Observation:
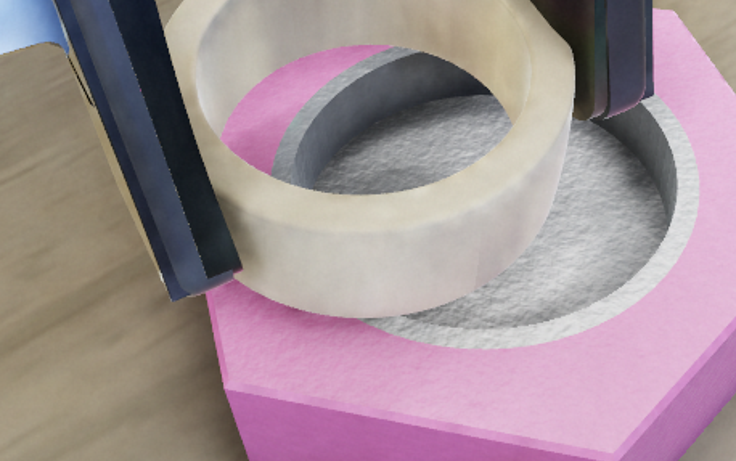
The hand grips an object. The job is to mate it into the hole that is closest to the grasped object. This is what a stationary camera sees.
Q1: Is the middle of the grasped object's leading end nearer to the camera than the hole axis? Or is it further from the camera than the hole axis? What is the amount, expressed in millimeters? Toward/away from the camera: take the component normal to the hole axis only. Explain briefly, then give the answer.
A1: Bottom at [368, 154], hole at [482, 169]
Gap along the axis ≈ 5.6 mm
Pushed straight in, it lands at [372, 189]
Its miss has a component of 13.1 px nearer to the camera
Scale that way ≈ 6.59 px/mm
Offset = 13.1 / 6.59 = 2.0 mm
=> Nearer, 2.0 mm
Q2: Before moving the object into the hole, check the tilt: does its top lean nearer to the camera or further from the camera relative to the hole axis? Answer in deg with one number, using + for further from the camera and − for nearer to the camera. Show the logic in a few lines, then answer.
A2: If it were straight, the object would be seen about 44° from end-on
It's seen about 39° from end-on
Its top leans 44 - 39 = 5° nearer to the camera, so its bottom points further from the camera
=> -5
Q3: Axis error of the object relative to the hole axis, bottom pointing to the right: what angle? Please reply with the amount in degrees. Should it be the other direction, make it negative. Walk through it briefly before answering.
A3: Bottom at [368, 154]
10 mm back along its center line: [365, 92]
If it were straight, that would be at [360, 86]
The difference has a component of 5.5 px to the right
At about 9.96 px/mm, that's 5.5 / 9.96 = 0.6 mm
Its top leans asin(0.6 / 10) = 3° that way, so its bottom points to the left
=> -3
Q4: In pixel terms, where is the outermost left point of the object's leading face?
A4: [176, 160]
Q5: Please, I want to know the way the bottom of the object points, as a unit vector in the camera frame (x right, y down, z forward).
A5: [-0.01, 0.61, 0.79]
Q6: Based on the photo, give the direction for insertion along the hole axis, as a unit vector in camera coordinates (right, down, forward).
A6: [0.05, 0.68, 0.73]
